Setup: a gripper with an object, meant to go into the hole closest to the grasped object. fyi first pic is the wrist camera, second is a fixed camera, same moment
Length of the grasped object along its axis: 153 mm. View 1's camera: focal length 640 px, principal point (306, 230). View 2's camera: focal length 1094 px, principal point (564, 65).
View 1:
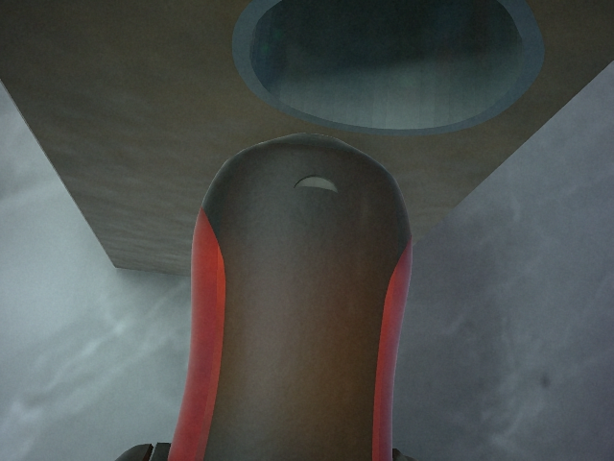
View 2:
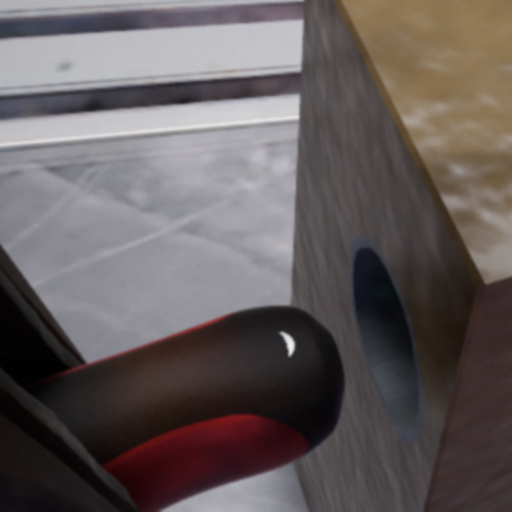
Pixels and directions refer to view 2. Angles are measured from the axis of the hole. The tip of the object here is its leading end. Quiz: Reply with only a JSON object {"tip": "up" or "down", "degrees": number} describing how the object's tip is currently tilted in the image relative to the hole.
{"tip": "up", "degrees": 3}
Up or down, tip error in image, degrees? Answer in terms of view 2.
Up 3°
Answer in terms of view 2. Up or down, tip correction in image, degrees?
Down 3°
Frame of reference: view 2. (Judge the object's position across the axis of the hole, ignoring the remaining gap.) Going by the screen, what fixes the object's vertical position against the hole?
Bring it higher
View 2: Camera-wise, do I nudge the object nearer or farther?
nearer
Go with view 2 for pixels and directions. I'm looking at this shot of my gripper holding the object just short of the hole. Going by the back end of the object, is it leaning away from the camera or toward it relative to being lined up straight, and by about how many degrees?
Away from the camera, 5°
